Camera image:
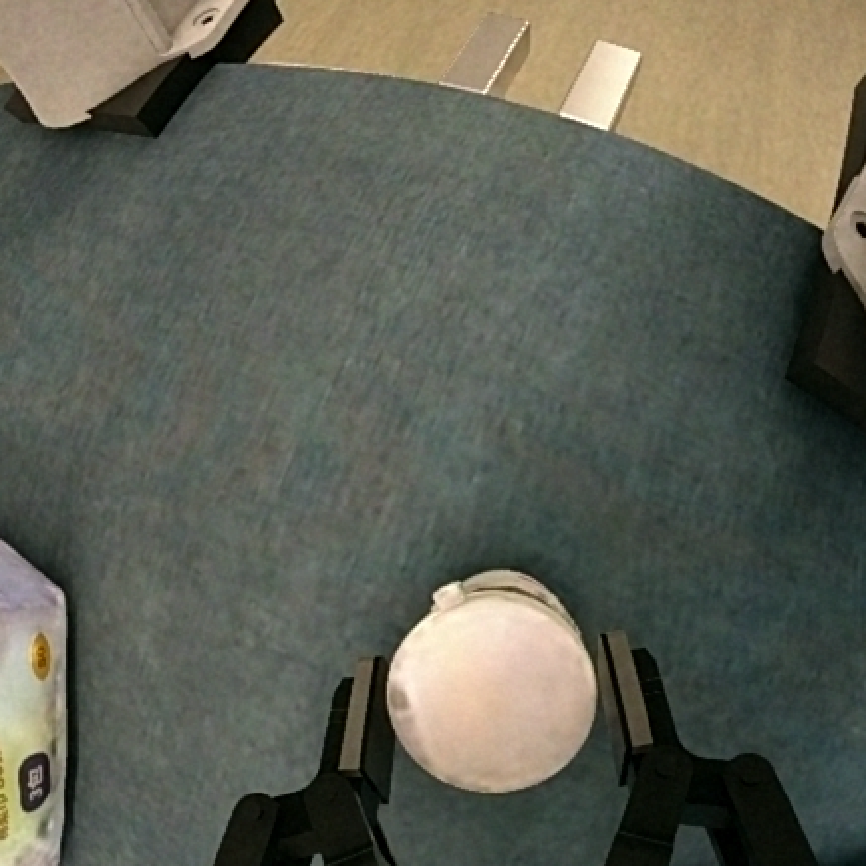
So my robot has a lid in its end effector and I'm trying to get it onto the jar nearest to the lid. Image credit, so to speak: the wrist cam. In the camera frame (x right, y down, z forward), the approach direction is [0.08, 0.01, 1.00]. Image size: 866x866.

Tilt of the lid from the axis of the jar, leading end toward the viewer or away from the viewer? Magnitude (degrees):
away, 2°

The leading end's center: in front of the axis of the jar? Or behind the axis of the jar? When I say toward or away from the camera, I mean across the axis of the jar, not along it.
behind

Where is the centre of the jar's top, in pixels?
(497, 667)

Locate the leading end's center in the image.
(493, 685)

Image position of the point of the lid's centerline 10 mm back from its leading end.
(491, 697)

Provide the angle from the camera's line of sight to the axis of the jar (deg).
17°

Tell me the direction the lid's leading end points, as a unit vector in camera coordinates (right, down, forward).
[0.11, 0.04, 0.99]

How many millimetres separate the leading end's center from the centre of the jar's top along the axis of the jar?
9.4 mm

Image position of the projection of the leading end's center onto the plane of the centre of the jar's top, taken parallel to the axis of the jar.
(494, 675)

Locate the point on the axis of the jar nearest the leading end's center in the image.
(497, 677)
